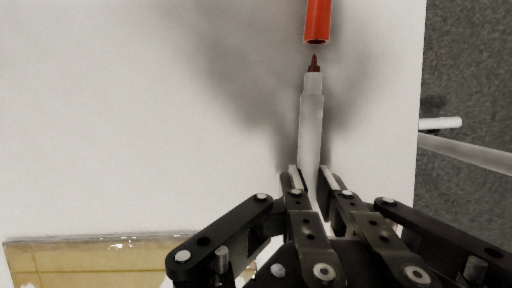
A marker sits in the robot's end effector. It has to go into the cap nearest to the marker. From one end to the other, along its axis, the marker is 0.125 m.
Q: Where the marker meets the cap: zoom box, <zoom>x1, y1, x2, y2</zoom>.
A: <zoom>260, 10, 360, 110</zoom>
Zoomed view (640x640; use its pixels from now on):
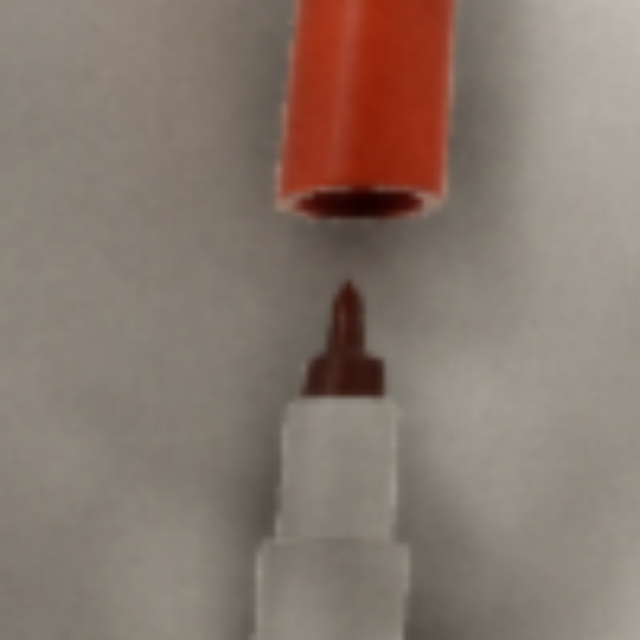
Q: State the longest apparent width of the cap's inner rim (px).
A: 124 px
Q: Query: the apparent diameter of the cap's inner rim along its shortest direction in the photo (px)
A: 28 px
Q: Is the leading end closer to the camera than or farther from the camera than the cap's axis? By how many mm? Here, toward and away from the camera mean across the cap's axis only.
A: Can't tell exactly from this view: somewhere between 7.0 mm closer and 5.0 mm farther. A closer look or another angle would help.
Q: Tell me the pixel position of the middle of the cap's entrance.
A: (358, 204)
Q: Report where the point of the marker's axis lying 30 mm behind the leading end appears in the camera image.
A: (331, 582)
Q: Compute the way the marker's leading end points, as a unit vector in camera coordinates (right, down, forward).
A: [0.02, -0.99, -0.17]
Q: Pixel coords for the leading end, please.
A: (349, 278)
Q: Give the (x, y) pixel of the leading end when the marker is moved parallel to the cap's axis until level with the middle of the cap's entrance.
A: (355, 204)
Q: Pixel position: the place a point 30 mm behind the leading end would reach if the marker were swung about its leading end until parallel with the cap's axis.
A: (324, 582)
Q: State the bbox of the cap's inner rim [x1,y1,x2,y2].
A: [296, 189, 421, 217]
